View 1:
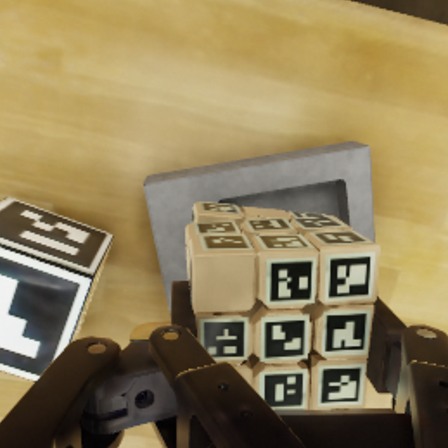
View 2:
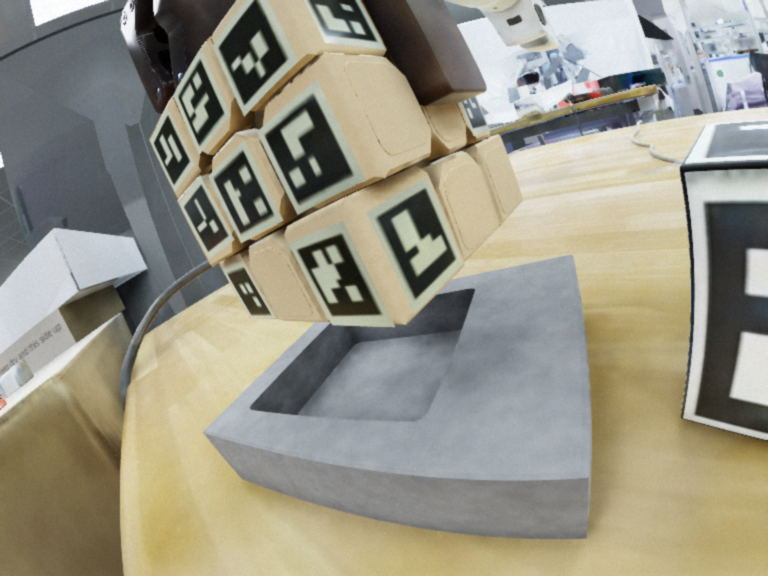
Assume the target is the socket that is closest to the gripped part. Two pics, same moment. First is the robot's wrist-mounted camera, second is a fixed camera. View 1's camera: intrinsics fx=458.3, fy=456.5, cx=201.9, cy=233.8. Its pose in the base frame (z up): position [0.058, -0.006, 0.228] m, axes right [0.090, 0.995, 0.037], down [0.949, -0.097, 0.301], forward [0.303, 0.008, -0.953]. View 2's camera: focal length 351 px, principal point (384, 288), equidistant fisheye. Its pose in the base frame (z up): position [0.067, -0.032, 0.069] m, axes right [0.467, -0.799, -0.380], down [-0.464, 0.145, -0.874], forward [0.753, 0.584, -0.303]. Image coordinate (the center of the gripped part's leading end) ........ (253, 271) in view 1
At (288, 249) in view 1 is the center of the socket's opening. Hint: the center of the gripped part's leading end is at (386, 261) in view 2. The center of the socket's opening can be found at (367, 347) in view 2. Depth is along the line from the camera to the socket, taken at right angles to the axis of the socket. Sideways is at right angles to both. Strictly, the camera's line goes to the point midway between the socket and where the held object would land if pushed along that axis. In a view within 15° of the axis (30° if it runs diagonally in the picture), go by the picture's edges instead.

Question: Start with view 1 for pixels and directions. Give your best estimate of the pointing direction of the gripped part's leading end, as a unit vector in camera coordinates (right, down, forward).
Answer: [-0.04, -0.29, 0.96]
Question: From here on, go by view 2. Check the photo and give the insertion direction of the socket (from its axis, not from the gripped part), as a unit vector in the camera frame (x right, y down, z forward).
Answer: [0.38, 0.87, 0.30]
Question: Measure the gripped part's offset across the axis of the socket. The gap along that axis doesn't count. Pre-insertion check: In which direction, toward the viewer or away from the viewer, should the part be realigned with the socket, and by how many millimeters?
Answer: Away from the viewer, 14.3 mm
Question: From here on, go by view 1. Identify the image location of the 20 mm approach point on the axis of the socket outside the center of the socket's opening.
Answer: (298, 265)
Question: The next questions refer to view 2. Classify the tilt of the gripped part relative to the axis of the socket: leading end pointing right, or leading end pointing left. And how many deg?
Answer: Right, 0.9 degrees
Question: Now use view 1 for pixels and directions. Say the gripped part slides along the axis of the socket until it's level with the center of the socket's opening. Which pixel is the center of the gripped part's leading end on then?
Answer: (246, 251)
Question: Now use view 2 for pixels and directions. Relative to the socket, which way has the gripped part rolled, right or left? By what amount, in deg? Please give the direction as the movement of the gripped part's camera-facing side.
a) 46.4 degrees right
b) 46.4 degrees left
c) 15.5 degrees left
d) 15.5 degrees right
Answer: c
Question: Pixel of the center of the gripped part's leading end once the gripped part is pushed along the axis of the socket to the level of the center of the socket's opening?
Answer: (423, 347)
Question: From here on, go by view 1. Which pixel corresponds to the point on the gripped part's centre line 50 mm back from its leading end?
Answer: (277, 328)
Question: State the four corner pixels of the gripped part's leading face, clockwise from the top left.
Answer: (193, 200), (332, 213), (308, 335), (180, 326)
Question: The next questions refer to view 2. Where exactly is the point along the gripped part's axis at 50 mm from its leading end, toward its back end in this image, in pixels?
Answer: (302, 73)
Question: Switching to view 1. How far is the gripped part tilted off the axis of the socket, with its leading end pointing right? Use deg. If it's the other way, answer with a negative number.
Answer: -0.7
